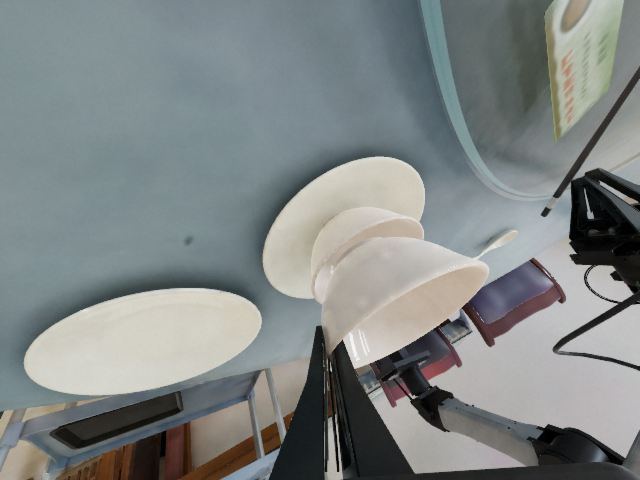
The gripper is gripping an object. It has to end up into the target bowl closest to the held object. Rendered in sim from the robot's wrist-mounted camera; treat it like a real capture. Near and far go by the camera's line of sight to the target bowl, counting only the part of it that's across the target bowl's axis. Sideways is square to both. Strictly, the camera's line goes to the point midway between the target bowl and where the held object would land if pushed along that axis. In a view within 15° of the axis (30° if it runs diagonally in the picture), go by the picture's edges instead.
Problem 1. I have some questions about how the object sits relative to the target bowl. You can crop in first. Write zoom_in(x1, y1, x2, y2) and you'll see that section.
zoom_in(190, 30, 480, 320)
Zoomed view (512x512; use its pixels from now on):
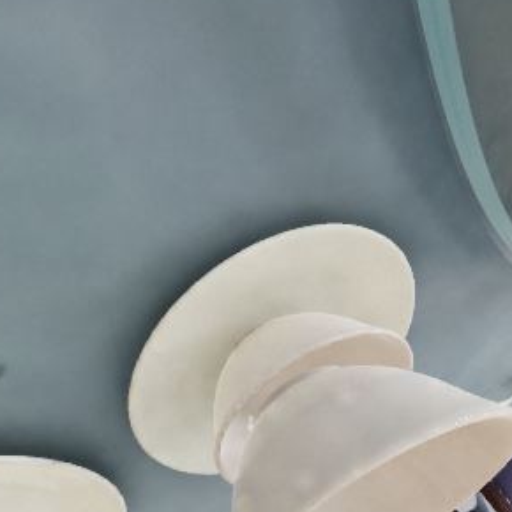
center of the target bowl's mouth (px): (318, 421)
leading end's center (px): (303, 408)
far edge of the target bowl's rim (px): (342, 454)
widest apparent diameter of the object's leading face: 116 px
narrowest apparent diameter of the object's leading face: 59 px
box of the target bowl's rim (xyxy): [221, 335, 407, 486]
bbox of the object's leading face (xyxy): [251, 365, 353, 446]
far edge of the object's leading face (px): (319, 429)
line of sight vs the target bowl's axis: 63°
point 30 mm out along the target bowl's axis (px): (354, 469)
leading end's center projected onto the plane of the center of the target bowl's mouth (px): (297, 400)
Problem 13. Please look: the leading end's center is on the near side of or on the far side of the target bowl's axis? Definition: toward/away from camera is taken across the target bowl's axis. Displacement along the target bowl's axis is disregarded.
near side
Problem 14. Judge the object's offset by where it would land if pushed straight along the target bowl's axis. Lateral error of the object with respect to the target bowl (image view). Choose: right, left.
Left
